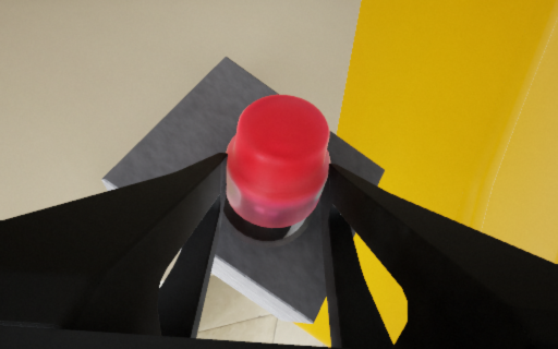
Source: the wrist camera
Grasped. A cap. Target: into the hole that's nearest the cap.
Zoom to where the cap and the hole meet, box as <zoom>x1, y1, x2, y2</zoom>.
<zoom>160, 70, 340, 250</zoom>
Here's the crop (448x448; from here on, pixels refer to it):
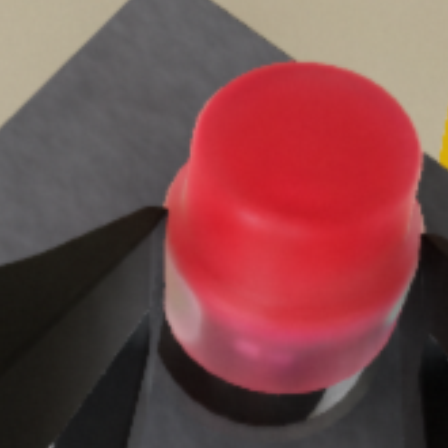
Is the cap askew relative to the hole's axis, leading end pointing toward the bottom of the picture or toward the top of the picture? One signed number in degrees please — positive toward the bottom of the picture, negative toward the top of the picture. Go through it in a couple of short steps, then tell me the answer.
Leading end at (282, 287)
30 mm back along its center line: (308, 130)
If it were straight, that would be at (359, 196)
The difference has a component of 65.6 px toward the top of the picture
At about 7.81 px/mm, that's 65.6 / 7.81 = 8.4 mm
Its tail end leans asin(8.4 / 30) = 16° that way, so its leading end points toward the bottom of the picture
=> 16
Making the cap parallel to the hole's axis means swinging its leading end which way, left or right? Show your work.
Leading end at (282, 287)
30 mm back along its center line: (308, 130)
If it were straight, that would be at (359, 196)
The difference has a component of 45.1 px left
At about 8.47 px/mm, that's 45.1 / 8.47 = 5.3 mm
Its tail end leans asin(5.3 / 30) = 10° that way, so its leading end points right
=> left
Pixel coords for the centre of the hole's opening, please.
(266, 307)
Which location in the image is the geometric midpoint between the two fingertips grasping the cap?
(289, 263)
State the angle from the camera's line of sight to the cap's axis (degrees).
37
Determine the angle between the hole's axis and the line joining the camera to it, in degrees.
24
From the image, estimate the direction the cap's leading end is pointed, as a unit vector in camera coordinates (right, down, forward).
[-0.11, 0.62, 0.77]
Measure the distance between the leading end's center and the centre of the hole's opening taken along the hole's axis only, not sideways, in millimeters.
7.4
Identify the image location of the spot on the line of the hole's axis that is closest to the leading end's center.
(280, 291)
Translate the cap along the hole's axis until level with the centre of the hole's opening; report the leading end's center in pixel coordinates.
(268, 303)
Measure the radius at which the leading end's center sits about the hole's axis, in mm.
0.7
